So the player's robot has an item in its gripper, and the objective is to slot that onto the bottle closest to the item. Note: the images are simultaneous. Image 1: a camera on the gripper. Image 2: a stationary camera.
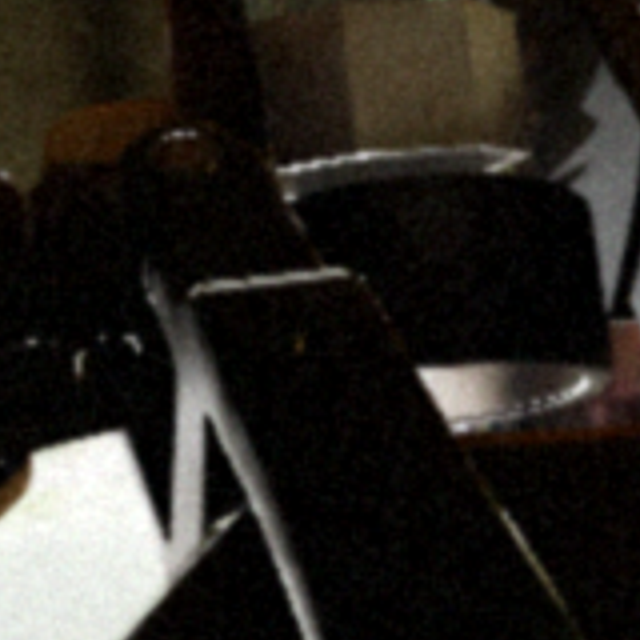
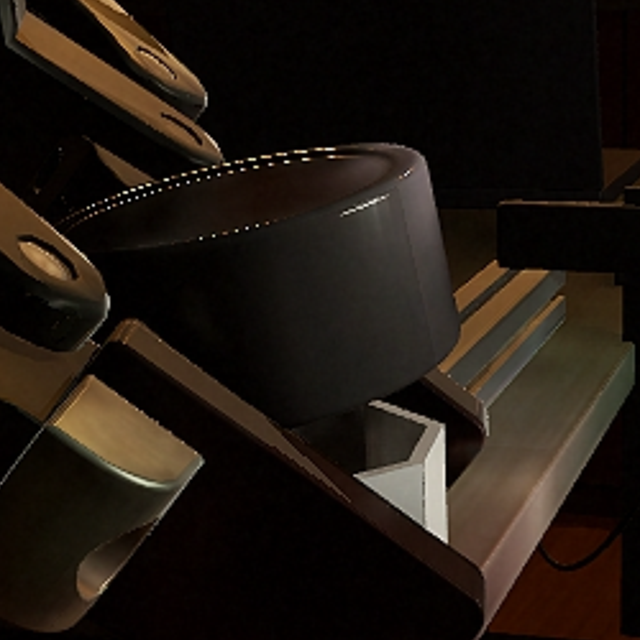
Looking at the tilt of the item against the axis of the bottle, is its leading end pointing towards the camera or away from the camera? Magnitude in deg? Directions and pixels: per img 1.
11° away

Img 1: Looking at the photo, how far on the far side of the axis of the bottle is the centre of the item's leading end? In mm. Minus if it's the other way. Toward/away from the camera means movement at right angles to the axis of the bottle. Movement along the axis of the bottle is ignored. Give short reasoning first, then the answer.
Img 1: leading end at [409, 227], bottle at [375, 174]
Img 2: leading end at [272, 374], bottle at [278, 440]
Let g be the gap along the axis, d the offset away from img 1's camera, and s the offset to the right in img 1
s ≈ 2.7 mm
In img 1 it looks 5.4 mm out along the axis: 0.99 g + 0.12 d = 5.4
In img 2 it looks -0.2 mm across the axis (right is positive): 1.0 d - 0.06 s = -0.2
Solving: g = 5.5 mm, d = 0.0 mm
Answer: 0.0

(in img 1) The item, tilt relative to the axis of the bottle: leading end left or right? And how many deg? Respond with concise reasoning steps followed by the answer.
Leading end at [409, 227]
10 mm back along its center line: [419, 328]
If it were straight, that would be at [421, 331]
The difference has a component of 2.0 px left
At about 10.62 px/mm, that's 2.0 / 10.62 = 0.2 mm
Its tail end leans asin(0.2 / 10) = 1° that way, so its leading end points right
Answer: 1° right
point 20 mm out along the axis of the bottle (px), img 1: [398, 382]
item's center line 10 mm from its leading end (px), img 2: [245, 270]
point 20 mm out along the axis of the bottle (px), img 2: [266, 221]
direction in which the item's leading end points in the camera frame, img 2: [0.20, 0.93, 0.31]
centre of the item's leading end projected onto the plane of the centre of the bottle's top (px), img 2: [275, 431]
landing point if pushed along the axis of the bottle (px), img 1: [403, 171]
